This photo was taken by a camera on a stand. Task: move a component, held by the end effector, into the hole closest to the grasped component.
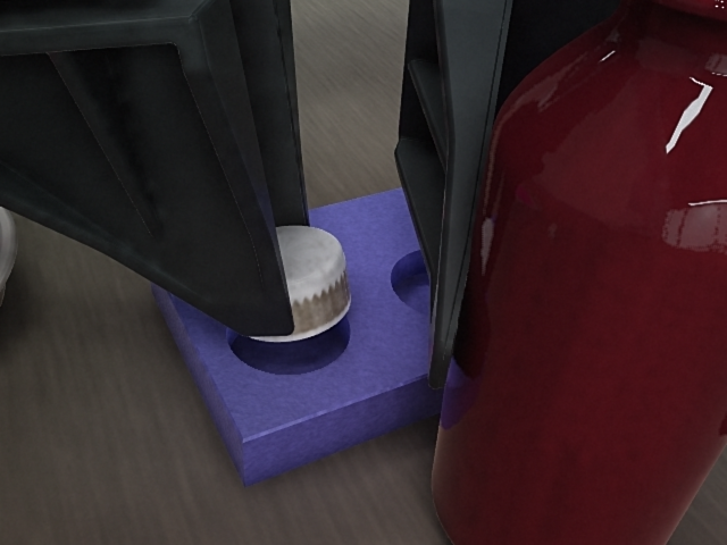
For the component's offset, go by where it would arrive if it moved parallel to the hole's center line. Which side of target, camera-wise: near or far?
Far.
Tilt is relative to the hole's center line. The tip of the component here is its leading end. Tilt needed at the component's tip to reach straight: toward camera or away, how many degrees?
Away, 7°
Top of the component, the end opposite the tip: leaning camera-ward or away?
Away
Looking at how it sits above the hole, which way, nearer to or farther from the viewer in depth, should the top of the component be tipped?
Toward the viewer
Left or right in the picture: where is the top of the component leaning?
Left
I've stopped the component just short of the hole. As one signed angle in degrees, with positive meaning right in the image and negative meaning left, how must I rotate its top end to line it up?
8°
